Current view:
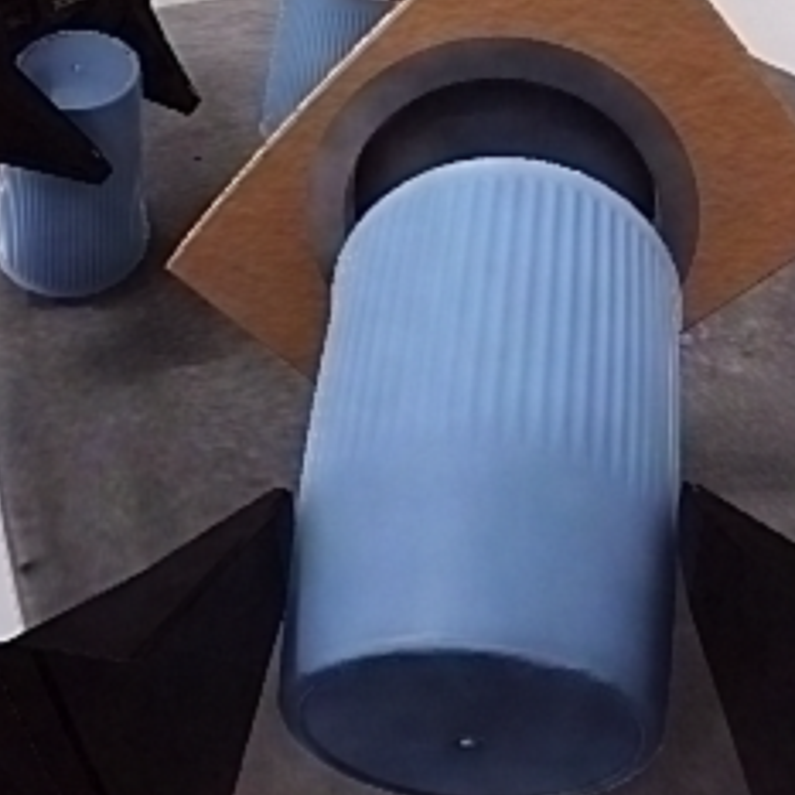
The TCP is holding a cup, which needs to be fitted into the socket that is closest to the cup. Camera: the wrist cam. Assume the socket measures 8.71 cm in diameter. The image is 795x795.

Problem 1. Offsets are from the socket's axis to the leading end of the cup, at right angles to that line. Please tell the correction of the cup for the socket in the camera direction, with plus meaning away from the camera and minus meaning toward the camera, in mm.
-5.0 mm
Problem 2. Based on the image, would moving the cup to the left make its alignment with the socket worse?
No
